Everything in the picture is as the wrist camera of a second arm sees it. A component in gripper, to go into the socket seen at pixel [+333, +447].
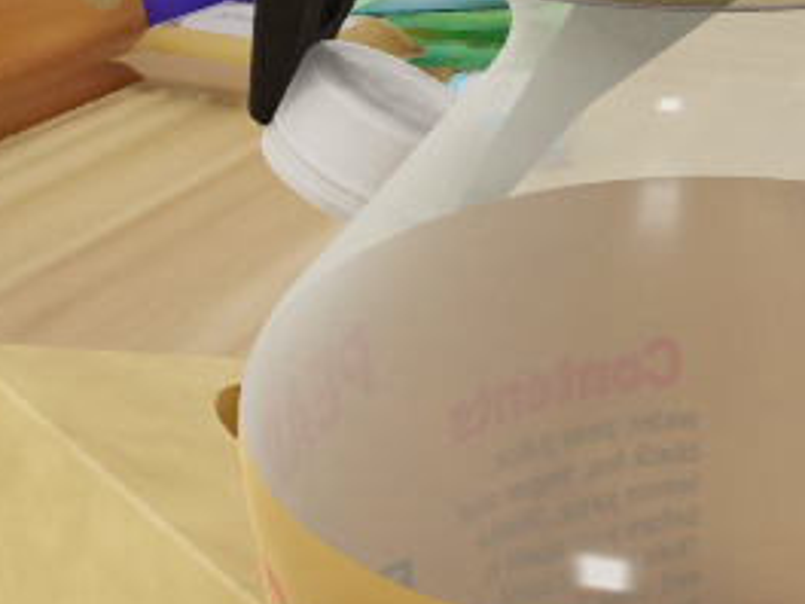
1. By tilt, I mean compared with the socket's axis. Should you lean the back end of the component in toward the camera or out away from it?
away
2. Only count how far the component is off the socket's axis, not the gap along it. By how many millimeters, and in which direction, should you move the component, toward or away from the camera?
21.4 mm toward the camera
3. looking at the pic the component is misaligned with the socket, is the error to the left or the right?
to the left
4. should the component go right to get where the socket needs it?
yes
